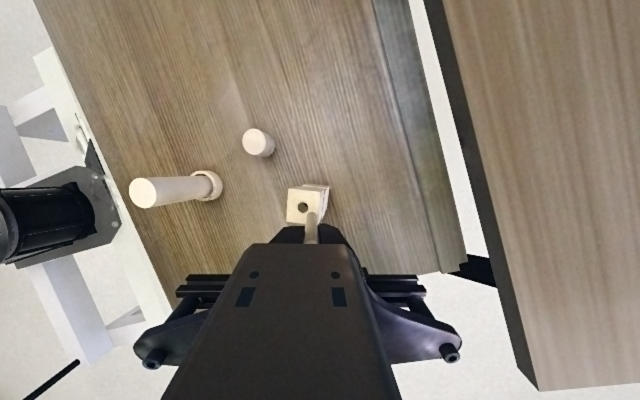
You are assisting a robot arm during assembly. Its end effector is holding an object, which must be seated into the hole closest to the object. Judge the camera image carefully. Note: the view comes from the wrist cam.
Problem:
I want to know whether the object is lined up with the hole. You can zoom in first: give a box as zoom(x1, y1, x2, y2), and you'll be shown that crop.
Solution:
zoom(270, 160, 370, 260)
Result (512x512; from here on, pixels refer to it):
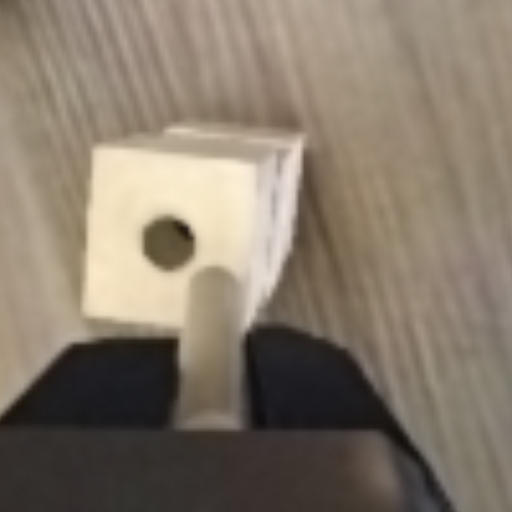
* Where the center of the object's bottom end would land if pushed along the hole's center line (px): (224, 272)
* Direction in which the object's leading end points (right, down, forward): [-0.03, -0.29, 0.96]
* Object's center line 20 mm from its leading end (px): (212, 344)
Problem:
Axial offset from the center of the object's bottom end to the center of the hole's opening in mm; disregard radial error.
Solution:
Can't tell exactly at this size: roughly 10 to 27 mm. A closer look would settle it.
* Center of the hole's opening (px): (168, 243)
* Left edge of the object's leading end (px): (186, 290)
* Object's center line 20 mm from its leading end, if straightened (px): (190, 323)
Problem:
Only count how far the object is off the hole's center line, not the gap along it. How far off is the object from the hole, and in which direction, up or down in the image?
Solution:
4.8 mm down
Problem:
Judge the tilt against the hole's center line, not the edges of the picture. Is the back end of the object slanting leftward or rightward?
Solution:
It slants rightward.
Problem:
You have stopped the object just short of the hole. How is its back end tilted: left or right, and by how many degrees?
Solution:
Right, 9°
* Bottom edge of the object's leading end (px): (213, 314)
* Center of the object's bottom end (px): (213, 289)
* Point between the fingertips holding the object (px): (211, 409)
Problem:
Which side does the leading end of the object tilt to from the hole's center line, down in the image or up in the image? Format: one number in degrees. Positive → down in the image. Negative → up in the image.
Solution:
-8
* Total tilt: 12 degrees
